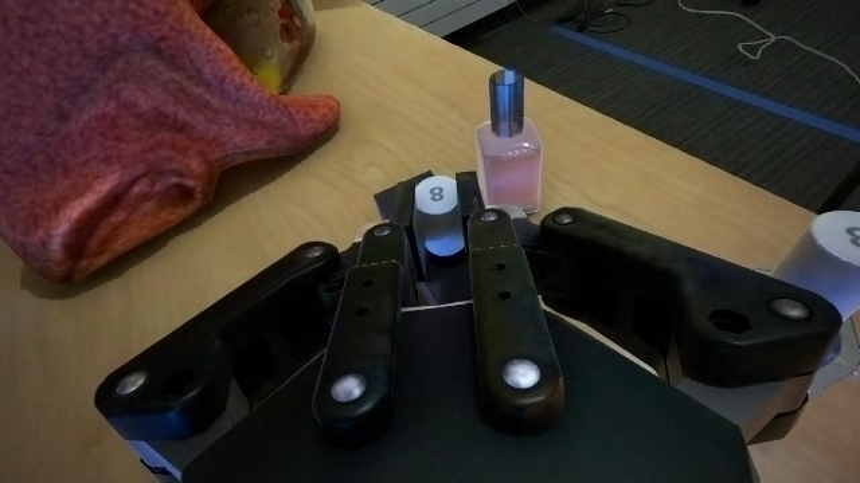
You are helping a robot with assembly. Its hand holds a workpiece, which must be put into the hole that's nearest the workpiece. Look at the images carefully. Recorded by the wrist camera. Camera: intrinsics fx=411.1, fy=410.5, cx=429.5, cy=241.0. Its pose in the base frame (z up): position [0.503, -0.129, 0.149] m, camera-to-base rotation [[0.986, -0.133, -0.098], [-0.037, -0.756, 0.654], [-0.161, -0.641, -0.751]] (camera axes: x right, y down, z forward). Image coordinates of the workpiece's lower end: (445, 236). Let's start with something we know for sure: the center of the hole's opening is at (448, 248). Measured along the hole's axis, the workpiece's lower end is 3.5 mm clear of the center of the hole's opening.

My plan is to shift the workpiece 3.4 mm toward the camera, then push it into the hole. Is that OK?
Not yet. Swing the workpiece's top 9 degrees away from the camera, pivoting on its leading end. Then make that move, and push it straight in.
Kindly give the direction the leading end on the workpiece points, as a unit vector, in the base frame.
[-0.02, 0.15, -0.99]
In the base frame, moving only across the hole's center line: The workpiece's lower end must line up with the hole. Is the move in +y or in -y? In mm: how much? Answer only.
-y, 3.4 mm
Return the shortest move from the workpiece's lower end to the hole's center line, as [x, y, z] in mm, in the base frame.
[0.7, -3.4, 0.0]
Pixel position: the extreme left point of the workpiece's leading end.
(423, 241)
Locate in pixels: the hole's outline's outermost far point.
(445, 231)
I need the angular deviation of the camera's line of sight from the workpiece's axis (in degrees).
33 degrees
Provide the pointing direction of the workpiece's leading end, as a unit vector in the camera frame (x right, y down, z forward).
[0.14, 0.52, 0.84]
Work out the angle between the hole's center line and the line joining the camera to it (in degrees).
40 degrees
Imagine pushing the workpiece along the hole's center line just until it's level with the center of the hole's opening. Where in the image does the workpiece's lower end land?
(446, 242)
